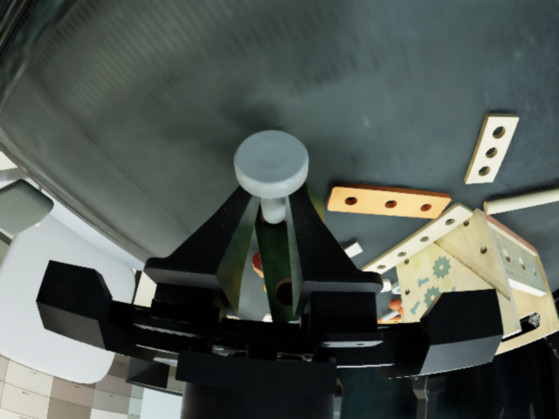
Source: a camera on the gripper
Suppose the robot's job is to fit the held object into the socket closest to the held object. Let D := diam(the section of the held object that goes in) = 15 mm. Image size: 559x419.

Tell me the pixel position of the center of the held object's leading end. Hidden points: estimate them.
(274, 213)
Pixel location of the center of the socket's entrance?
(273, 215)
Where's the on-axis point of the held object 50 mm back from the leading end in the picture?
(271, 160)
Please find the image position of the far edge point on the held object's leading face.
(273, 203)
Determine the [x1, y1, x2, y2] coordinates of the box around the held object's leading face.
[262, 203, 285, 224]
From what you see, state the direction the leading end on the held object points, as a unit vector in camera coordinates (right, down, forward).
[0.01, 0.48, 0.88]
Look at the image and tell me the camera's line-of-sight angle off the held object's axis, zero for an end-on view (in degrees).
28°
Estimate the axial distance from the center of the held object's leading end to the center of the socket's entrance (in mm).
3 mm
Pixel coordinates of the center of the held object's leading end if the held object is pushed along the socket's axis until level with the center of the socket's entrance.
(274, 215)
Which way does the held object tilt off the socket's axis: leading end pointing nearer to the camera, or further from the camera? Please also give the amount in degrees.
Nearer, 7°
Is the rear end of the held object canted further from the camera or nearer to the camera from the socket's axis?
Further
